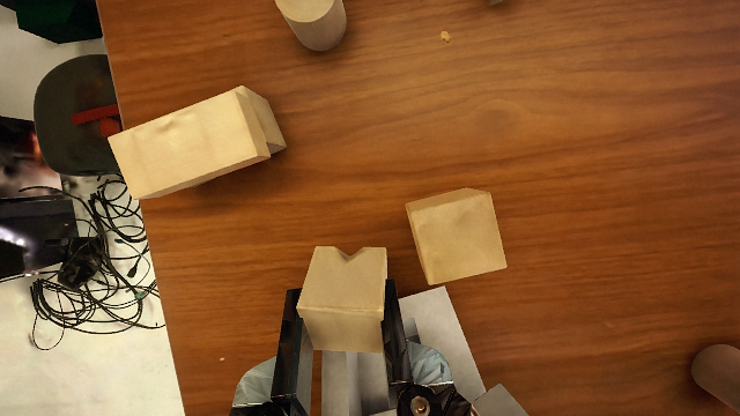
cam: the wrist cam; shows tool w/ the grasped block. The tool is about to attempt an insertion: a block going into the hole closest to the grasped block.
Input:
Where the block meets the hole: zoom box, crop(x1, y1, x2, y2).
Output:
crop(270, 176, 510, 416)
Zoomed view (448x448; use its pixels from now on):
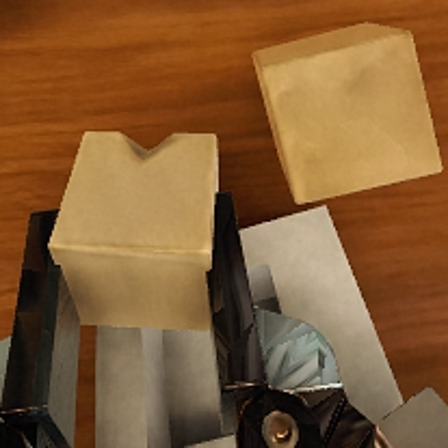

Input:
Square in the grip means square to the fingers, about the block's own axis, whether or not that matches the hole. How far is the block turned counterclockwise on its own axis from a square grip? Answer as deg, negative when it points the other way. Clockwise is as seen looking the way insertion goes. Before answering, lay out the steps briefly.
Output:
Across its leading end, its midline runs from (91, 263) to (217, 268)
Square in the fingers, that would run from (90, 272) to (217, 258)
So it's rolled about 10° clockwise
Final answer: -10

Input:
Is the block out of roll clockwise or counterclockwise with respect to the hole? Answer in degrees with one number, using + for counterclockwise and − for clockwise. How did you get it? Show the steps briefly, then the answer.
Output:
Across its leading end, its midline runs from (91, 263) to (217, 268)
Matched to the hole, that would run from (89, 274) to (216, 256)
So it's rolled about 12° clockwise
Final answer: -12

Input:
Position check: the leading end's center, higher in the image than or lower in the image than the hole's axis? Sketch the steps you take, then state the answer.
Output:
Leading end at (153, 265), hole at (213, 350)
Gap along the axis ≈ 20.9 mm
Pushed straight in, it lands at (181, 306)
Its miss has a component of 47.8 px up in the image
Scale that way ≈ 4.17 px/mm
Offset = 47.8 / 4.17 = 11.5 mm
Final answer: higher

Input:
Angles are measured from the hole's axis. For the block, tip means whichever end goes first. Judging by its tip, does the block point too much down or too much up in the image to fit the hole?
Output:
down

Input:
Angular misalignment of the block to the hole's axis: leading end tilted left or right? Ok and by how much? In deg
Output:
left, 14°

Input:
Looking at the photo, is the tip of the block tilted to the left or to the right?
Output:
To the left.

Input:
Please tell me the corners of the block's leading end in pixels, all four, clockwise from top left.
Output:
(104, 211), (219, 214), (215, 333), (76, 325)

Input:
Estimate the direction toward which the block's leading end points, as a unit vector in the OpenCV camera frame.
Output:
[0.06, 0.79, 0.61]

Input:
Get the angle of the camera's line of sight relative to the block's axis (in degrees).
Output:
32°

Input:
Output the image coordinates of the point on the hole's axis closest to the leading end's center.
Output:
(187, 310)

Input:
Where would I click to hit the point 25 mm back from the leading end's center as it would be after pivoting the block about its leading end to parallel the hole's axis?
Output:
(112, 203)
